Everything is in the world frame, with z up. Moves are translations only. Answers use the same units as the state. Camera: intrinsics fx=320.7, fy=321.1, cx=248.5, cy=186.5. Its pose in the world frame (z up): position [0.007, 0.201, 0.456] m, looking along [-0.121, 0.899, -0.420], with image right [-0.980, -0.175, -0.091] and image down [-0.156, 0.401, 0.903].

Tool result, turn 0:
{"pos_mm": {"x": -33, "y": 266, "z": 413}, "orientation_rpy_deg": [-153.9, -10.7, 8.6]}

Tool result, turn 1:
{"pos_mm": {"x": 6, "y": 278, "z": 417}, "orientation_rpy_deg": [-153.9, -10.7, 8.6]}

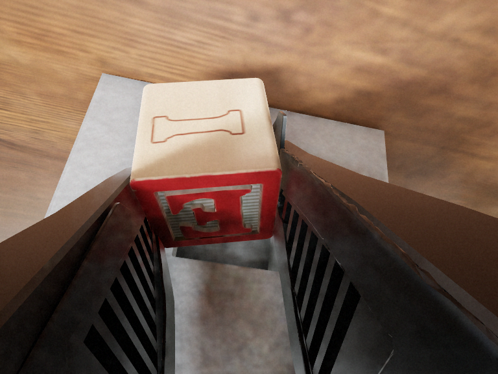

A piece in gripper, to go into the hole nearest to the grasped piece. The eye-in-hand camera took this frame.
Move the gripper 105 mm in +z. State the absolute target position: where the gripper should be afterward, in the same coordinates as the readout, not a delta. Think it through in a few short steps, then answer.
Now at {"x": 6, "y": 278, "z": 417}
Move by {"x": 0, "y": 0, "z": 105}
x: 6 + 0 = 6
y: 278 + 0 = 278
z: 417 + 105 = 522
Answer: {"x": 6, "y": 278, "z": 522}

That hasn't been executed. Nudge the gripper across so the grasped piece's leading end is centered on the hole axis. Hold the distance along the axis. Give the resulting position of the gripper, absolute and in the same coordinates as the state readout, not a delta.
{"x": -1, "y": 278, "z": 418}
